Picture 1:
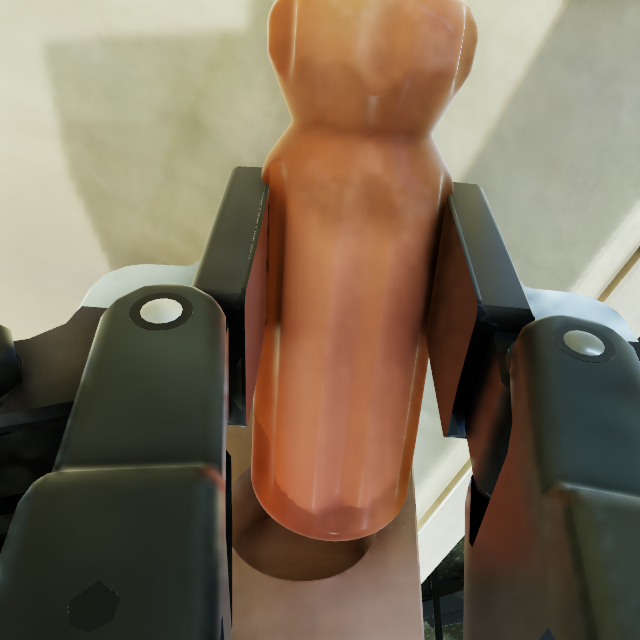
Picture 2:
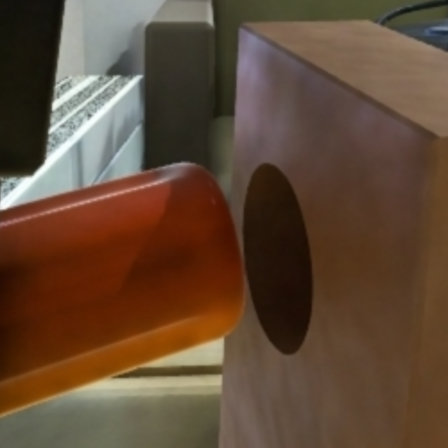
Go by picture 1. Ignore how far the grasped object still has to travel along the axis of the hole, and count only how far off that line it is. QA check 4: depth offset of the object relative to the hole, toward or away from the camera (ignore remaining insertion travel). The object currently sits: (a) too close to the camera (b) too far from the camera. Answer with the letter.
a
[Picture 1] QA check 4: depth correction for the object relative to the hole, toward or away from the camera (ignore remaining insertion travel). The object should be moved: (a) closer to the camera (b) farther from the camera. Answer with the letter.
b
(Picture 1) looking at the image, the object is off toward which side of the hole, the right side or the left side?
the right side
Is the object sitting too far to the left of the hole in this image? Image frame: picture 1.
No
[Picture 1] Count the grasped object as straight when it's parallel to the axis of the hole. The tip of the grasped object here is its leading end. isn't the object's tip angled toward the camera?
yes
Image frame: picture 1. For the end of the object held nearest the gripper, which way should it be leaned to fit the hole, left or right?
left
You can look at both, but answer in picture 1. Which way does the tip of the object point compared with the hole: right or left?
Left
